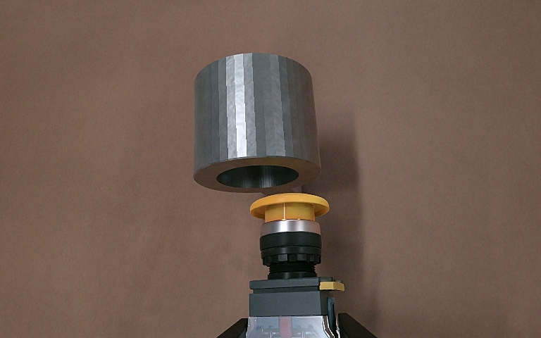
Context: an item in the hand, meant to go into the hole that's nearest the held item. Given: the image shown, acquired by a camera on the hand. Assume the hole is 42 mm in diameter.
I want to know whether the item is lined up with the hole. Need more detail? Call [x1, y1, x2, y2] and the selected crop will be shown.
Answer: [170, 48, 460, 338]
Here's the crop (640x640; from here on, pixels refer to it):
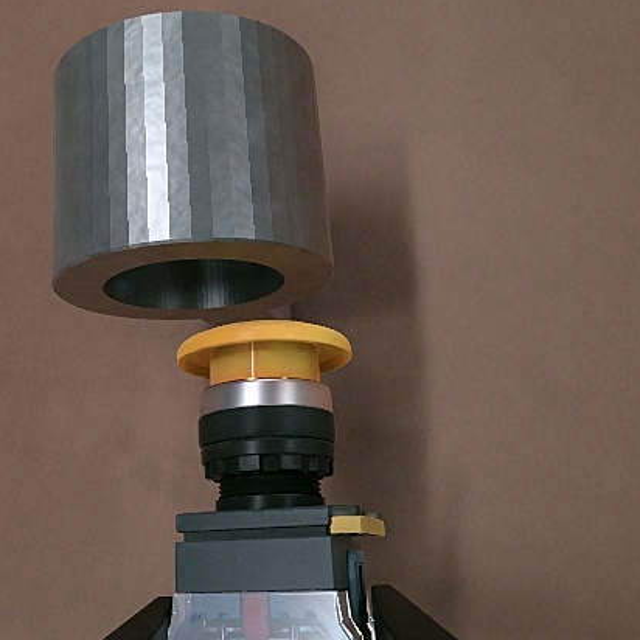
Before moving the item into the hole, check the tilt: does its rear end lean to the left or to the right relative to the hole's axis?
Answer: Left
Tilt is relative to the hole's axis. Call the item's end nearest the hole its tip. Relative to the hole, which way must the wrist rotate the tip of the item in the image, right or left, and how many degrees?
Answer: Left, 2 degrees
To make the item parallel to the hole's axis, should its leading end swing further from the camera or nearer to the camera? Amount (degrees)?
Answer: Nearer, 4°
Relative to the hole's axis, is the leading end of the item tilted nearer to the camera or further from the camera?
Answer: Further
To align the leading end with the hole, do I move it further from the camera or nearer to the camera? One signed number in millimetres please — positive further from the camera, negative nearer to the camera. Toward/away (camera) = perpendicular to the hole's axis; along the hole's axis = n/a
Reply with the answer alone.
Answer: +0.3
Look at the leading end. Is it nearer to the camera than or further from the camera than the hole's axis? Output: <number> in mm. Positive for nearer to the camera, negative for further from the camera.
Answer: +0.3
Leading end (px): (263, 336)
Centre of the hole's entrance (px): (194, 286)
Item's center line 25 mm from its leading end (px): (268, 447)
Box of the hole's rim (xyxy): [103, 258, 284, 309]
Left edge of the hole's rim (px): (104, 292)
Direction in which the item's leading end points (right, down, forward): [-0.03, -0.93, 0.36]
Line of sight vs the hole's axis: 74°
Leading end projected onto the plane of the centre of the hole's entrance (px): (259, 282)
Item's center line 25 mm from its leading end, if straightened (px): (271, 448)
